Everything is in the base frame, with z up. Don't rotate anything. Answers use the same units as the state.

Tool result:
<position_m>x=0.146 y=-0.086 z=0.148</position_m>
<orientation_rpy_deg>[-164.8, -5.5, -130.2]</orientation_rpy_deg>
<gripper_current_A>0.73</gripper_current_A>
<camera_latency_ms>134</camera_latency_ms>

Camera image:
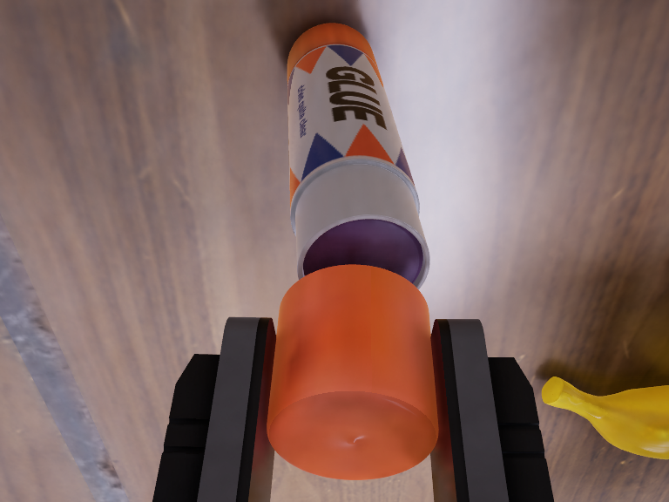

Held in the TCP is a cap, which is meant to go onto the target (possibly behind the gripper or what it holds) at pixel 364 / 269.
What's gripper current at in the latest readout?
0.73 A
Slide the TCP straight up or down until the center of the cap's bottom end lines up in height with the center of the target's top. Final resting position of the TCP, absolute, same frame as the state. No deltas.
x=0.146 y=-0.086 z=0.141
